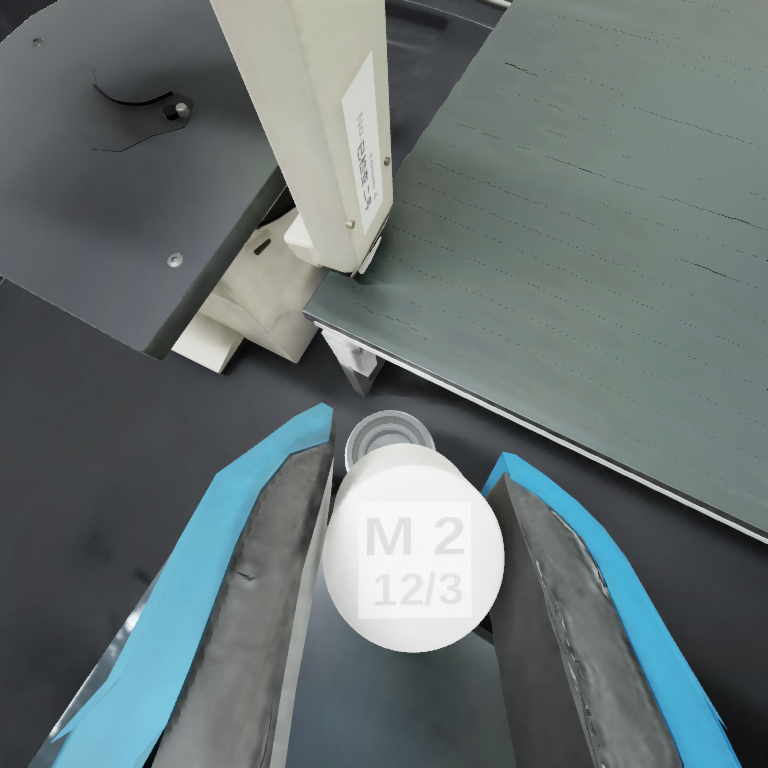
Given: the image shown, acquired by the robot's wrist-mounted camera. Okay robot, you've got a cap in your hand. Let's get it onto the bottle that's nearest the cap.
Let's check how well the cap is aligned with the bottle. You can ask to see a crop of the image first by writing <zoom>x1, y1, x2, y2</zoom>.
<zoom>240, 370, 550, 680</zoom>
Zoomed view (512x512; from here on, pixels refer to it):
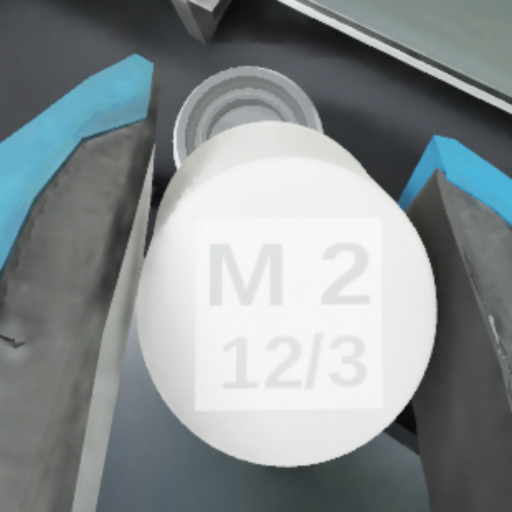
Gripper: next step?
Swing the cap's rear end 3 degrees left and 12 degrees up in the image, pivoting on its leading end. Shift the cap 4.8 mm left and 18.9 mm up in the image. Then guide it straight on.
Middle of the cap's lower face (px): (270, 236)
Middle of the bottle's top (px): (246, 137)
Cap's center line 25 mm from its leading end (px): (287, 305)
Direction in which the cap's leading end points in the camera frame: [-0.03, 0.05, 1.00]
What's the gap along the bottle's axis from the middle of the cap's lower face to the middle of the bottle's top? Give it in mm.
Unclear when looking along the axis: roughly 24 to 38 mm. A side view would settle it.
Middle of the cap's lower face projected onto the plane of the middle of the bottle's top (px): (267, 218)
